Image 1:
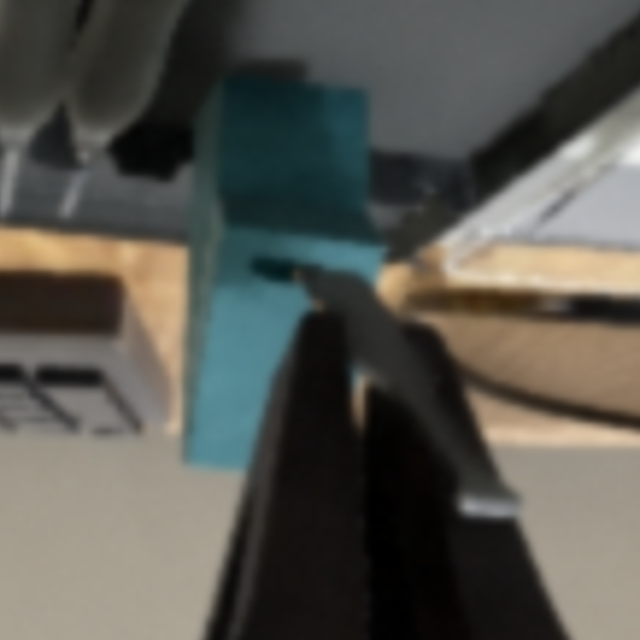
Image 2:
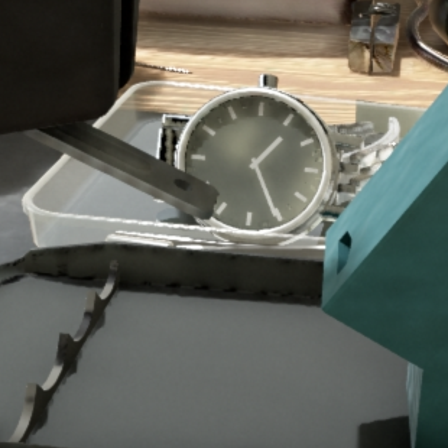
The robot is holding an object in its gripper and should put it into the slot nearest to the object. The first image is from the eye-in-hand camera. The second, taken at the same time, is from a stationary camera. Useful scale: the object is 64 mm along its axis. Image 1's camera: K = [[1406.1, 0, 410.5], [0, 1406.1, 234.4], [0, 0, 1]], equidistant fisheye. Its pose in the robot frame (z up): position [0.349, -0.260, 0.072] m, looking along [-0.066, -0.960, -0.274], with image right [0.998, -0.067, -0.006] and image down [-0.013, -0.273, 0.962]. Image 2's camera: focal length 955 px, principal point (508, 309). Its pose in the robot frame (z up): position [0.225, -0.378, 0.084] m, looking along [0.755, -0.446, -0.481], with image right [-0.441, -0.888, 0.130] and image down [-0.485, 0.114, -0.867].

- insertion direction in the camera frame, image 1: [-0.18, -0.29, 0.94]
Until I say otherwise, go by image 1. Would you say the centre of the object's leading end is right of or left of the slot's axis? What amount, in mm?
4.3 mm right
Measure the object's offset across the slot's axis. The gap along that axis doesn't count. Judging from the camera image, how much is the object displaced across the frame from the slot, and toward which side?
4.3 mm toward the right
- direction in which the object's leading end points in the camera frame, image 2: [0.82, 0.42, 0.39]
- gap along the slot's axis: 14.9 mm
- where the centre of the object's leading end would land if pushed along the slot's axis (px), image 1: (311, 232)
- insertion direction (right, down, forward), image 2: [0.75, 0.49, 0.44]
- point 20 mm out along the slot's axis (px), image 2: (196, 157)
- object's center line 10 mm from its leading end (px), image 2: (132, 165)
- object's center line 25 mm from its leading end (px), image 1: (372, 337)
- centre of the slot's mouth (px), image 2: (344, 249)
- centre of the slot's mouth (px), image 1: (285, 272)
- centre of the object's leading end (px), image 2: (215, 205)
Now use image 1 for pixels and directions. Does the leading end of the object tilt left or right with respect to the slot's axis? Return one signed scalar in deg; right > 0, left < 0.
-4
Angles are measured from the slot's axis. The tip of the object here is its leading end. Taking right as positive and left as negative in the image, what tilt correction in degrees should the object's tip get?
4°
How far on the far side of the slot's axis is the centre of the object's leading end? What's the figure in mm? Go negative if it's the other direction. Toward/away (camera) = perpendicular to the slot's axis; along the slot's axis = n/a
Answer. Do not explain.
-3.6
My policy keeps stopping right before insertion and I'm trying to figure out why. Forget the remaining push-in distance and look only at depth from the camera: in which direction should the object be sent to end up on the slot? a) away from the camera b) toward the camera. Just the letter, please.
a
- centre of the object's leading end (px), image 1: (327, 274)
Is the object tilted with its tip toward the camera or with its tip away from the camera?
It's tilted 5° with its tip away from the camera.
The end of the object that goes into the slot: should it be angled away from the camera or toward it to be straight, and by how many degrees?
Toward the camera, 5°
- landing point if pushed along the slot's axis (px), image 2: (320, 269)
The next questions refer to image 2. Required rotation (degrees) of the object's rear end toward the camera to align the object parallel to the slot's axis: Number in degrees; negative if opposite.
3
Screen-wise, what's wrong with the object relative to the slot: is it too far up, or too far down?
It's too far down on the screen.
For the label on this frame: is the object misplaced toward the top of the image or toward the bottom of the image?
Bottom
